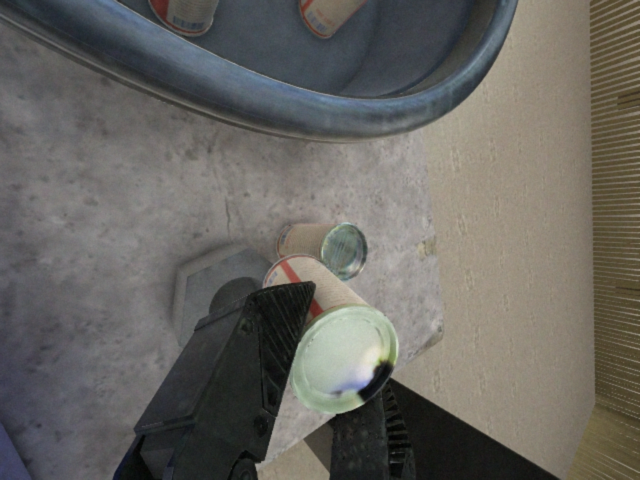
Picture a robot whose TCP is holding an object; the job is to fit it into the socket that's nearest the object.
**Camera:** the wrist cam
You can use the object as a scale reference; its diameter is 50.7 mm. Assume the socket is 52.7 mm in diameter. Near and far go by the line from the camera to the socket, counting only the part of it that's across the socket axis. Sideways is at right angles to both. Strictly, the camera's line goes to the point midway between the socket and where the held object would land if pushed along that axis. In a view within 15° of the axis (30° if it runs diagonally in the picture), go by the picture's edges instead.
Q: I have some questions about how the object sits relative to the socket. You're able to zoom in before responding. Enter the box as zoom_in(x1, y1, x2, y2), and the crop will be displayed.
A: zoom_in(140, 100, 520, 480)
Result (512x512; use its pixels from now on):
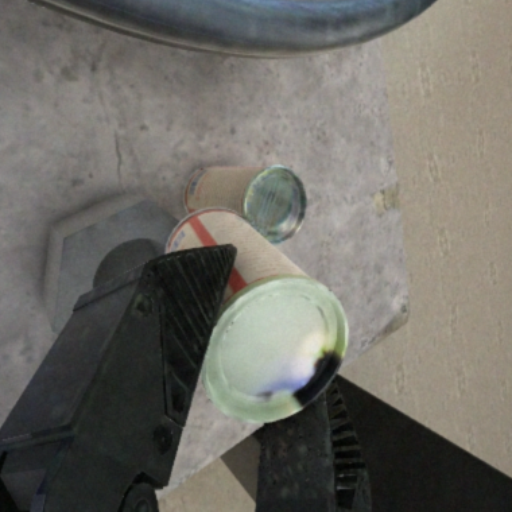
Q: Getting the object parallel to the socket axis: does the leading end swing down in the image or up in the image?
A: down
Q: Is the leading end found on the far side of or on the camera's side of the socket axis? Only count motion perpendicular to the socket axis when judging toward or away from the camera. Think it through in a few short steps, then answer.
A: Leading end at (212, 252), socket at (138, 281)
Gap along the axis ≈ 44.0 mm
Pushed straight in, it lands at (178, 239)
Its miss has a component of 11.9 px away from the camera
Scale that way ≈ 1.47 px/mm
Offset = 11.9 / 1.47 = 8.1 mm
Answer: far side
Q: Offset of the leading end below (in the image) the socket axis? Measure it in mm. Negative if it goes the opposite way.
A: -34.0
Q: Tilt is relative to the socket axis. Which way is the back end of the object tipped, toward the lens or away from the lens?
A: Toward the lens
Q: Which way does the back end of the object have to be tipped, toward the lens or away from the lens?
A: Away from the lens
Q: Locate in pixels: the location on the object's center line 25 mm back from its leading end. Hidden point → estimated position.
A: (225, 271)
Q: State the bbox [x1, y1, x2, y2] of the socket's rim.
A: [92, 238, 179, 325]
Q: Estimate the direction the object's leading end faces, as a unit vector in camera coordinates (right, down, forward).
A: [-0.32, -0.20, 0.93]
